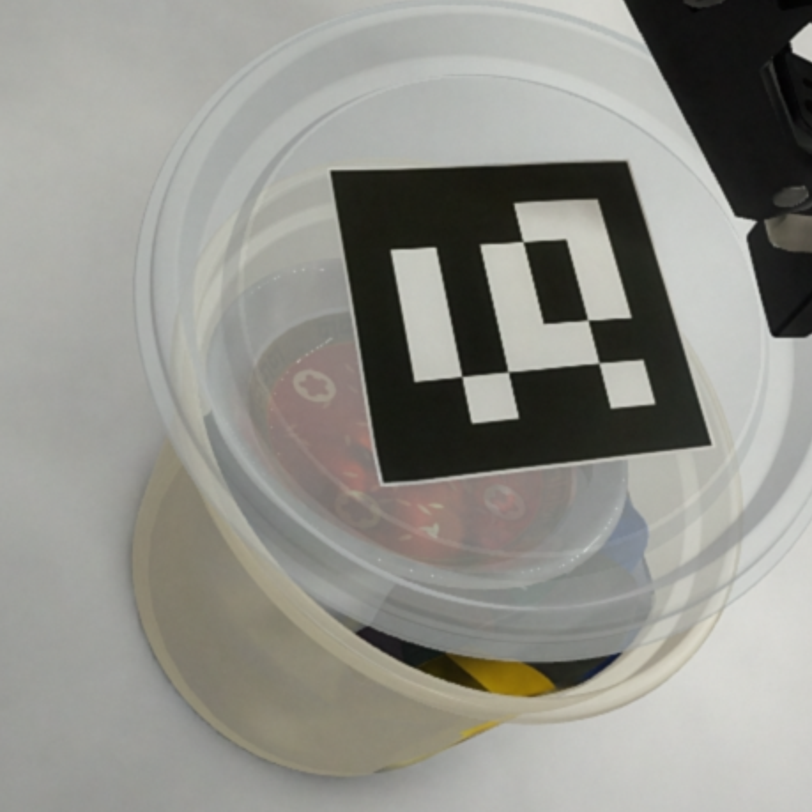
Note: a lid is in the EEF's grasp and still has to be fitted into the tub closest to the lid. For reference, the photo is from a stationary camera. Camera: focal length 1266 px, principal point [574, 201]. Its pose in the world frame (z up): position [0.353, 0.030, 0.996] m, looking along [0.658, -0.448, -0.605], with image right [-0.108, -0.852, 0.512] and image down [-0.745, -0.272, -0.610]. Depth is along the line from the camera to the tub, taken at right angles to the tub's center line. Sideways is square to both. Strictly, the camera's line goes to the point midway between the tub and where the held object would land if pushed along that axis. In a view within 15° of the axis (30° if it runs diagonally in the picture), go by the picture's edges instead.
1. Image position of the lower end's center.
[510, 300]
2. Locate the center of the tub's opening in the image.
[490, 397]
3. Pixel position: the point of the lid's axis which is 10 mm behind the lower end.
[524, 272]
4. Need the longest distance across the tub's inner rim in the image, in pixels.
603 px
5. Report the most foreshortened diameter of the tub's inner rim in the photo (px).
447 px
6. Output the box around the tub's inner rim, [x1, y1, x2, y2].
[199, 165, 733, 697]
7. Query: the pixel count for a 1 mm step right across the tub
5.5
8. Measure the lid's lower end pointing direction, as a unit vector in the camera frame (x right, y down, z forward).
[-0.28, 0.52, 0.81]
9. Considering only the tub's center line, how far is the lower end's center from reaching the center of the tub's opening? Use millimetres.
24 mm
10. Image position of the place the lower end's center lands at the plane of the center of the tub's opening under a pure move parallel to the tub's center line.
[447, 374]
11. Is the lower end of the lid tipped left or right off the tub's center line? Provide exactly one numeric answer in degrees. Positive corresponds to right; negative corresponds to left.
6.3
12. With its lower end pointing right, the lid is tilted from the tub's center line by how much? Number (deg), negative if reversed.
6.3
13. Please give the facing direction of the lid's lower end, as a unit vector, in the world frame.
[0.17, -0.27, -0.95]
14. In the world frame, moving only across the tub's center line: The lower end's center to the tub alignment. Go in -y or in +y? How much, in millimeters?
-y, 9 mm
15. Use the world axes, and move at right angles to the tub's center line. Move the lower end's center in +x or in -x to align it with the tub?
-x
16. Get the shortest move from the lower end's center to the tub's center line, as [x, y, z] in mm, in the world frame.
[-3.0, -8.7, 0.0]
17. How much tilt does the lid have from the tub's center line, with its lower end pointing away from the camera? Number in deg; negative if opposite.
17.5
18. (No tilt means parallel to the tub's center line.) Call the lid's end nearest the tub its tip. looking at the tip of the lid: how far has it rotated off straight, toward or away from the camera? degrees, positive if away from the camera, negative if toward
+17.5°
